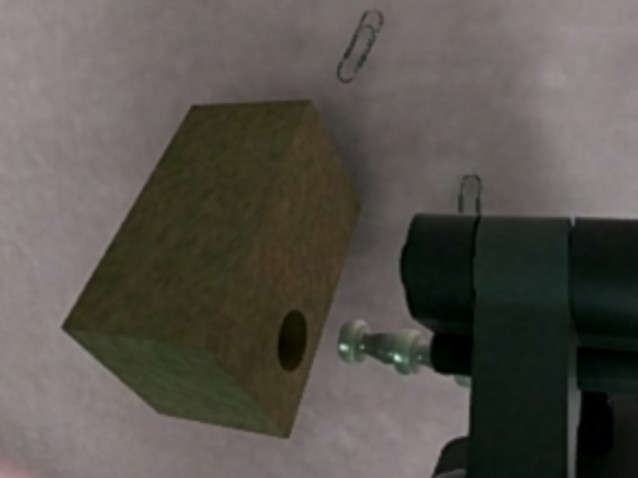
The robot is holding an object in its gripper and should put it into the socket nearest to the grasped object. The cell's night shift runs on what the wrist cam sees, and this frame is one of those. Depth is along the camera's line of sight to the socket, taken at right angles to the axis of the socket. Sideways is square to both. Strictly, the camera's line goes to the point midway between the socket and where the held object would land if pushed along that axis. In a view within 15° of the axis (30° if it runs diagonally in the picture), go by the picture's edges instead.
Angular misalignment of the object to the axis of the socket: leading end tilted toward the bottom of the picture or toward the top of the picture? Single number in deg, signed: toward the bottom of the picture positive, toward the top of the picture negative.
-3

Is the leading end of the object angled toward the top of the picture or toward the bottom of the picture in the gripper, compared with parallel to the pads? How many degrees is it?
0 degrees
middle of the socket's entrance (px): x=293, y=340
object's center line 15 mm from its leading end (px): x=395, y=349
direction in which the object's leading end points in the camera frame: [-0.86, 0.01, 0.50]
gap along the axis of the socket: 15.7 mm
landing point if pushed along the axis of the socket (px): x=296, y=334
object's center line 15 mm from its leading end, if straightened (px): x=397, y=346
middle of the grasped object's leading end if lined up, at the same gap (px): x=343, y=346
